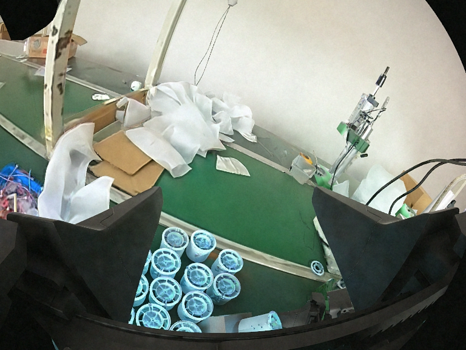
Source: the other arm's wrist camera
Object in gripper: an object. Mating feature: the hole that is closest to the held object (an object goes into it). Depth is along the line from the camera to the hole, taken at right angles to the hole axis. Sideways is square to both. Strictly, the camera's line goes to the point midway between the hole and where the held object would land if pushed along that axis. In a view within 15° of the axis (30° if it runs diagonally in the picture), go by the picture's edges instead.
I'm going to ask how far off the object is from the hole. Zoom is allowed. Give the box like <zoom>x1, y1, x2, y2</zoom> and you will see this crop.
<zoom>200, 250, 300, 350</zoom>
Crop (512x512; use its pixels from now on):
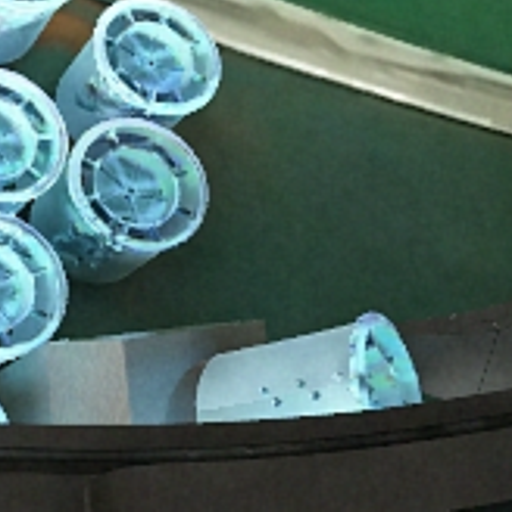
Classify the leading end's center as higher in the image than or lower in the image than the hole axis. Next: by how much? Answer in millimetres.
Higher, 4 mm
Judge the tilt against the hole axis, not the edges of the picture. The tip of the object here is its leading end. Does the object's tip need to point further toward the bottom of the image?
No
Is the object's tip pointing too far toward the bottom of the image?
Yes
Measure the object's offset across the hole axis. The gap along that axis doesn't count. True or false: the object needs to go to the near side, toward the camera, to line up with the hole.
True
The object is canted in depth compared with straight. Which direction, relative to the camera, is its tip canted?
Toward the camera
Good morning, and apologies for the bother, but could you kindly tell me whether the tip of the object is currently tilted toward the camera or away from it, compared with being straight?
Toward
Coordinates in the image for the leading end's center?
[235, 424]
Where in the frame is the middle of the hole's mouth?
[213, 436]
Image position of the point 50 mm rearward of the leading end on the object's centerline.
[380, 394]
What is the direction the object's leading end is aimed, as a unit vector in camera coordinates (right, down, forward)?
[-0.85, 0.45, 0.27]
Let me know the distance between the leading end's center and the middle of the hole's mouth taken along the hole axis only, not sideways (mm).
5 mm
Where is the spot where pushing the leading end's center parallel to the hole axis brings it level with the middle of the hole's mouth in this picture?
[222, 424]
